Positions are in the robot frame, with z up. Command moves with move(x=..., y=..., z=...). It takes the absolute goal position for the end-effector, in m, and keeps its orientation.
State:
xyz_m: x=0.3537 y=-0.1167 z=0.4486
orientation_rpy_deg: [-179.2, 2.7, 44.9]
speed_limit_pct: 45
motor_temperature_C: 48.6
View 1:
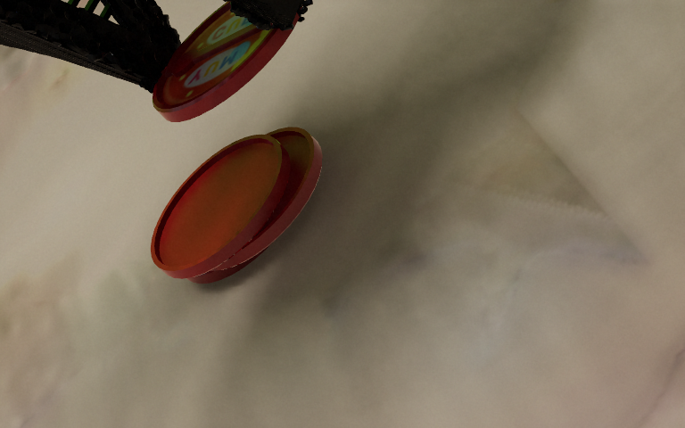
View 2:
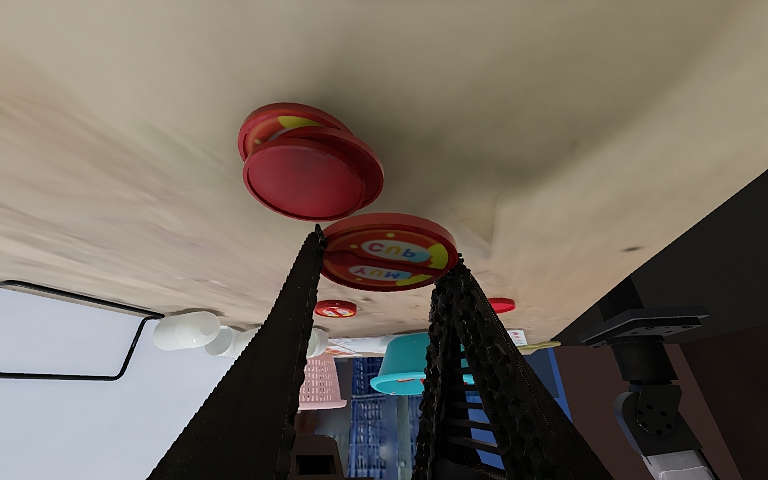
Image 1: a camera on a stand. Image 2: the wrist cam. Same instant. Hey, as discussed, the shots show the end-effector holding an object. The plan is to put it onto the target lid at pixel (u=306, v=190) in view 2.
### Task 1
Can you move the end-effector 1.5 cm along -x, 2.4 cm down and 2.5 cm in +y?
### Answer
move(x=0.3387, y=-0.0917, z=0.4246)

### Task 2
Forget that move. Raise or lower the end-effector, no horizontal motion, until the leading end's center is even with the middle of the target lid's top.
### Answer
move(x=0.3537, y=-0.1167, z=0.4161)
